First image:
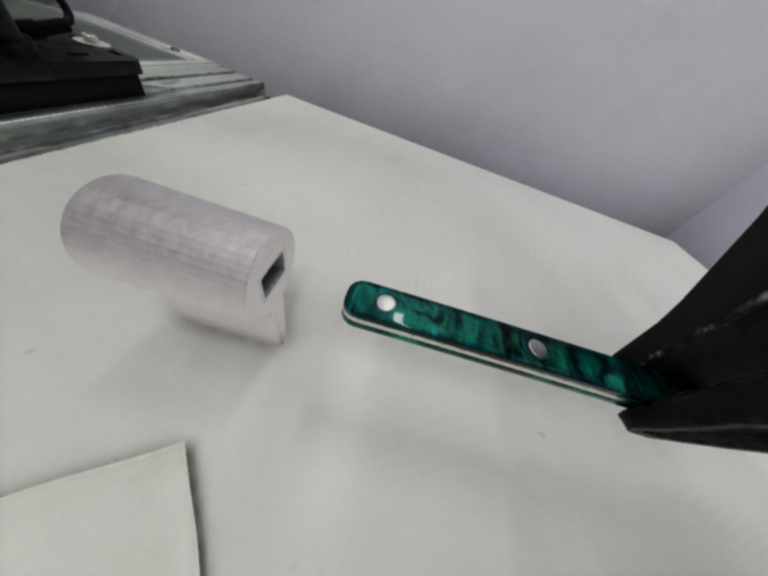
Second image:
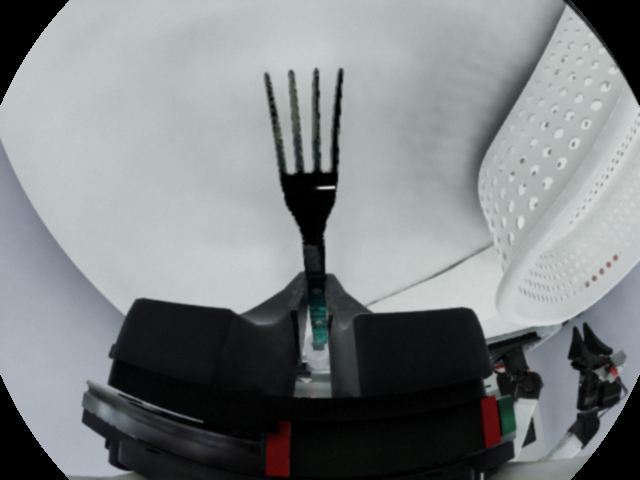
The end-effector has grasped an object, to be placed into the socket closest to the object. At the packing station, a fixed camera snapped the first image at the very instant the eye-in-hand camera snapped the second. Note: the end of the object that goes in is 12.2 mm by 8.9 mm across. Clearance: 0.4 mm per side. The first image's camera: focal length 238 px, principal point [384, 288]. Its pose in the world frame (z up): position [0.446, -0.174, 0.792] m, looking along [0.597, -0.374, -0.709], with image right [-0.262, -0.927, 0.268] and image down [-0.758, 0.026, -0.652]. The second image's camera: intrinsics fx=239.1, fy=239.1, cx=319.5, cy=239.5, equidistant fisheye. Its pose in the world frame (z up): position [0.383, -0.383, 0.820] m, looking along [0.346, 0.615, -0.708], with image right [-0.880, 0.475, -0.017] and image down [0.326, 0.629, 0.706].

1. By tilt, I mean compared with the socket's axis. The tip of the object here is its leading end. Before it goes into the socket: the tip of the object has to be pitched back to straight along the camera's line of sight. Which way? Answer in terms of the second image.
Toward the lens
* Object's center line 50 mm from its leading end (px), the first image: [502, 347]
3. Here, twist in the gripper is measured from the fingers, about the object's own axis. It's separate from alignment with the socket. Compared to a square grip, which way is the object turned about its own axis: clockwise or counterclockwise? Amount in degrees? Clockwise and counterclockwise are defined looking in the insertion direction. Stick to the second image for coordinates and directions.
Counterclockwise, 5°
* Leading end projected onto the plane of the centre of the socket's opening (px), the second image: [321, 349]
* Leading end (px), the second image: [320, 341]
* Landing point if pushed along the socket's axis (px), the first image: [267, 274]
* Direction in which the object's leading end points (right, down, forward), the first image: [-0.95, -0.29, -0.04]
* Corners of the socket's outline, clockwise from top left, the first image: [282, 250], [284, 270], [265, 299], [261, 280]
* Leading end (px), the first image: [344, 299]
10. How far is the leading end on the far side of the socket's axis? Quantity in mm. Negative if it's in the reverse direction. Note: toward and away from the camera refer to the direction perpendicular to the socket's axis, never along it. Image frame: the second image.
-4.0
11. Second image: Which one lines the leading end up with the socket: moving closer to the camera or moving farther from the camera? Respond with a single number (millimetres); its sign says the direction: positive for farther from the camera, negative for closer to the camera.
4.0
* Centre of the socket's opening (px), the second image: [317, 346]
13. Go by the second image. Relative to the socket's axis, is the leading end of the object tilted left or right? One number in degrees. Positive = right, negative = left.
-1
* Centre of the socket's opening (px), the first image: [274, 274]
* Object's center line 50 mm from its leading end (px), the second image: [318, 321]
